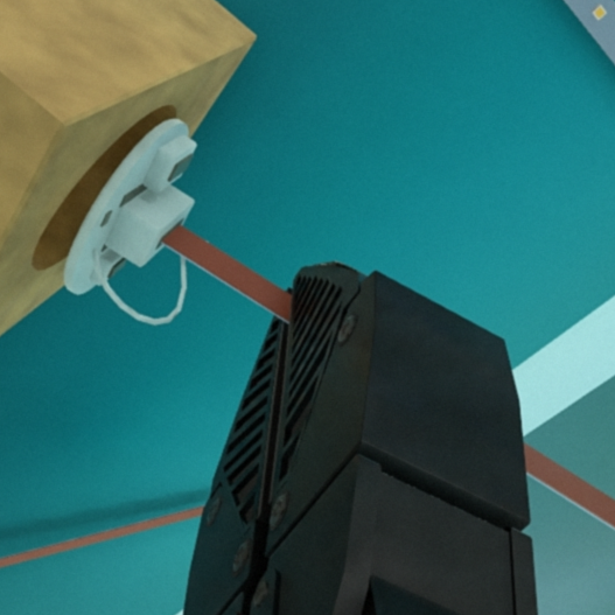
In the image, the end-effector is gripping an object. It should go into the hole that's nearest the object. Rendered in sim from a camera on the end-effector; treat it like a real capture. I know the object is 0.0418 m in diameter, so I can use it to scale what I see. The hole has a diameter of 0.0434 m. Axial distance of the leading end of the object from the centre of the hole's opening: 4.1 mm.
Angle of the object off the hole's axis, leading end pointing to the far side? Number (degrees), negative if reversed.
3
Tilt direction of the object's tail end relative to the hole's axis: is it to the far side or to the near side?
Near side
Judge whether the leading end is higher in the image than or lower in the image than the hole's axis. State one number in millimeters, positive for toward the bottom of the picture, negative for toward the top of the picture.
0
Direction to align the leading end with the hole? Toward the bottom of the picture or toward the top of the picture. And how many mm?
0 mm
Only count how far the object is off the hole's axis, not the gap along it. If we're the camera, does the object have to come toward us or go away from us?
toward us
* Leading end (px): (124, 204)
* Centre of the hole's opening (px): (107, 188)
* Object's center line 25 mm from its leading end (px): (225, 268)
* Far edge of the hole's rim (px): (123, 201)
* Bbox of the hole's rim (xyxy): [32, 105, 176, 270]
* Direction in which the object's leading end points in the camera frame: [-0.84, -0.54, -0.03]
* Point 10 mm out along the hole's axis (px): (145, 220)
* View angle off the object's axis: 77°
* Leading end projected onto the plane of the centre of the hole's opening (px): (108, 191)
